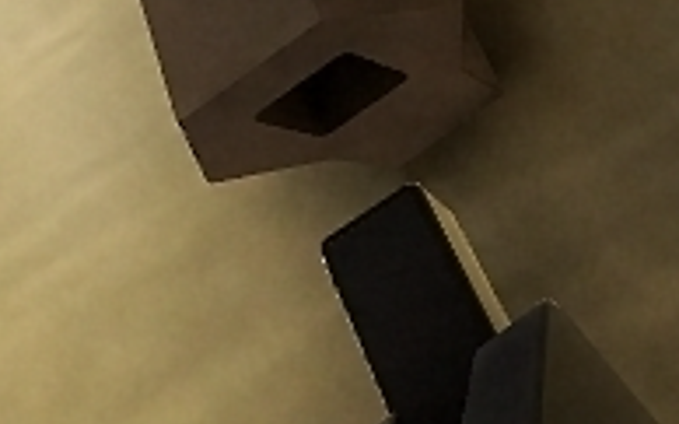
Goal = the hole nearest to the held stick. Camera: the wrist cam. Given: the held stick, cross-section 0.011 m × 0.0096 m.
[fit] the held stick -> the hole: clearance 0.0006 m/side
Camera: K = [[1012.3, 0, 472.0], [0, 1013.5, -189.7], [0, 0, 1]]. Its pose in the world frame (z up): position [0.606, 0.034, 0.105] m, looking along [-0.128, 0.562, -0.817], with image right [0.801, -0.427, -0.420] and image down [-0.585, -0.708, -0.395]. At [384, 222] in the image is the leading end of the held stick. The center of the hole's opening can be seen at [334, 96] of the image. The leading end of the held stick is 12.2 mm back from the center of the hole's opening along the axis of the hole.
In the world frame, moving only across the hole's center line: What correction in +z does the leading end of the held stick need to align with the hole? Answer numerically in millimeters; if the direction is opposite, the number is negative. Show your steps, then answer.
Move right ≈ 0.0 mm, along [0.91, 0.00, -0.42]
Move away from the camera ≈ -0.1 mm, along [-0.42, 0.00, -0.91]
z: 0.0 × -0.42 + -0.1 × -0.91 = 0.1 mm
So: 0.1

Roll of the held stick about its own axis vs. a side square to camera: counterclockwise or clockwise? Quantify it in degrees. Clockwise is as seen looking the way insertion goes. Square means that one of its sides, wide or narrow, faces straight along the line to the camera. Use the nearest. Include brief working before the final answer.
Across its leading end, its midline runs from [336, 255] to [432, 190]
Square to the camera, that would run from [333, 252] to [435, 193]
So it's rolled about 11° counterclockwise
So: Counterclockwise, 11°

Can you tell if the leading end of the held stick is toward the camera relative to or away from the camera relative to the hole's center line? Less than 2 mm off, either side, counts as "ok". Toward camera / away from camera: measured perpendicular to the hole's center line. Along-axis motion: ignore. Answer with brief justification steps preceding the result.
Leading end at [384, 222], hole at [334, 96]
Gap along the axis ≈ 12.2 mm
Pushed straight in, it lands at [334, 97]
Its miss has a component of 0.5 px away from the camera
Scale that way ≈ 4.48 px/mm
Offset = 0.5 / 4.48 = 0.1 mm
So: ok

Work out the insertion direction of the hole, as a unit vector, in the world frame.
[0.00, 1.00, 0.00]

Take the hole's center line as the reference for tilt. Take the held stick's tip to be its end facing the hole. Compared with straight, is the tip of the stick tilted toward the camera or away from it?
The tip is tilted 4° away from the camera.

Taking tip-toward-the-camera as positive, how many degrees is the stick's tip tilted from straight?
-4 degrees

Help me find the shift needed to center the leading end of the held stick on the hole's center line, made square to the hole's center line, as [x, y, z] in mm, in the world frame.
[0.0, 0.0, 0.1]

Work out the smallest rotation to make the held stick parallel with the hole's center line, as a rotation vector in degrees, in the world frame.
[2, 0, -5]

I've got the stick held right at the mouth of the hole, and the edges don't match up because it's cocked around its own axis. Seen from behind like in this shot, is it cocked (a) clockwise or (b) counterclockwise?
a

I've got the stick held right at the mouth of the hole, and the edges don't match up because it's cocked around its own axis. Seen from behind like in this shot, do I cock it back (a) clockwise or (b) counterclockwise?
b
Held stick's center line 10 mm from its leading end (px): [438, 335]
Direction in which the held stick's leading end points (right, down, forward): [-0.48, -0.64, 0.60]
